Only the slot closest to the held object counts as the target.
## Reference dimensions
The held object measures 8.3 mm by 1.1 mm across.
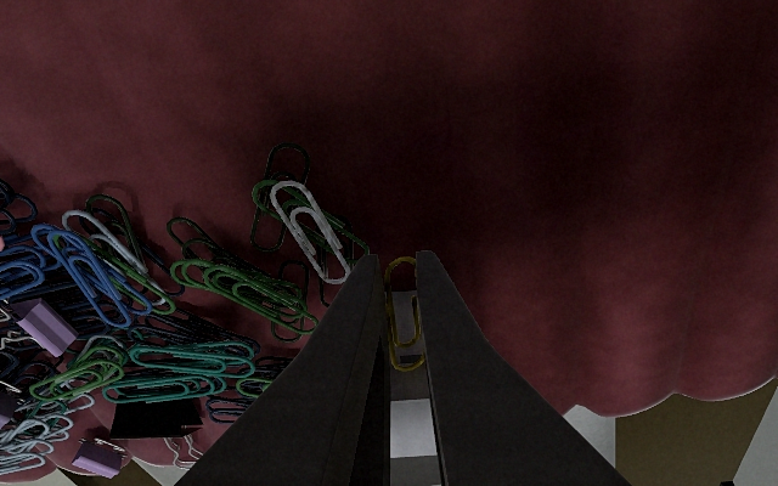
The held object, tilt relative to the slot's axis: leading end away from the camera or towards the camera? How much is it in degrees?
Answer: towards, 5°
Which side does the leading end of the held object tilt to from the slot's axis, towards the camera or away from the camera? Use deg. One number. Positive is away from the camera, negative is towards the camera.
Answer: -5
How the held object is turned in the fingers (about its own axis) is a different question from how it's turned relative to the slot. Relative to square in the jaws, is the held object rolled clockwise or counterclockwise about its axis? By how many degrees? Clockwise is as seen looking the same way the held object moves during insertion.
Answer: counterclockwise, 22°
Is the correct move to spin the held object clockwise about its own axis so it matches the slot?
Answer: yes
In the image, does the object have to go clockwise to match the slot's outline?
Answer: Yes.
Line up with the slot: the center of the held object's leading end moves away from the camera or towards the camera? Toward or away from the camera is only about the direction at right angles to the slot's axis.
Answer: away
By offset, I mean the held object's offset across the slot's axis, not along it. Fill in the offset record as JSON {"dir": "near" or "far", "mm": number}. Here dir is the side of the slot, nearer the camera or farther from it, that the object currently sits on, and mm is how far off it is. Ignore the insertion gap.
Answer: {"dir": "near", "mm": 3.2}
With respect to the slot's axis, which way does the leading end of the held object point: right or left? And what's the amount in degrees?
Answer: right, 1°
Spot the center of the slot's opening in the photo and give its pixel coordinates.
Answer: [419, 358]
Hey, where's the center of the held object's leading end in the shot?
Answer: [411, 369]
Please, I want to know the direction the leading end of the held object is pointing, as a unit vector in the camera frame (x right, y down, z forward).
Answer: [0.11, 0.81, 0.57]
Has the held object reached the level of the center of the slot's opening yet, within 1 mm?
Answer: yes
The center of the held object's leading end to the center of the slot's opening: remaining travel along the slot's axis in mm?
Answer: 0.7 mm
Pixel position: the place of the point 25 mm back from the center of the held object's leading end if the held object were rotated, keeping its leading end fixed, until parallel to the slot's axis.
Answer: [402, 285]
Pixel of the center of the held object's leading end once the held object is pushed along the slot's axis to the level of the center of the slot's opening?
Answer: [412, 371]
